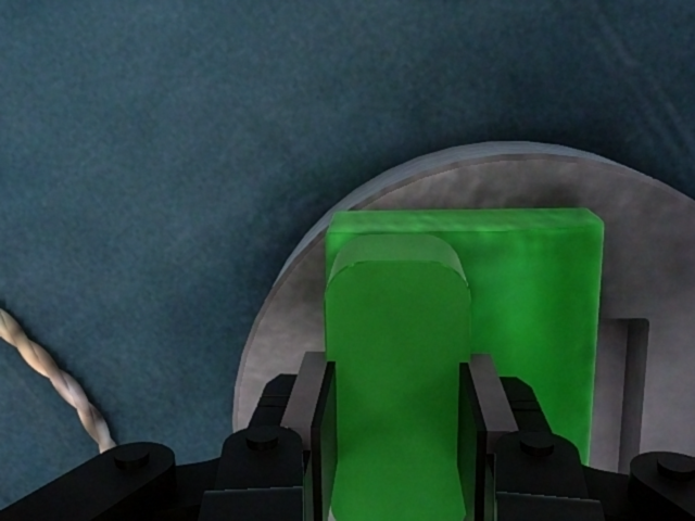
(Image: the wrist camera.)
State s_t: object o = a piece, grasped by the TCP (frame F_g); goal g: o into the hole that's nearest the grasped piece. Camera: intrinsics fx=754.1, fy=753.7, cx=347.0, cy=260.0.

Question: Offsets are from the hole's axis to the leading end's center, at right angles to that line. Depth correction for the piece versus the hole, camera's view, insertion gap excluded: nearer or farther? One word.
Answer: farther
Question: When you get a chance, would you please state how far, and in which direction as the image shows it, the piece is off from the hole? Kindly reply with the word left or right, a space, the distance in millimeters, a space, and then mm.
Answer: left 6.4 mm
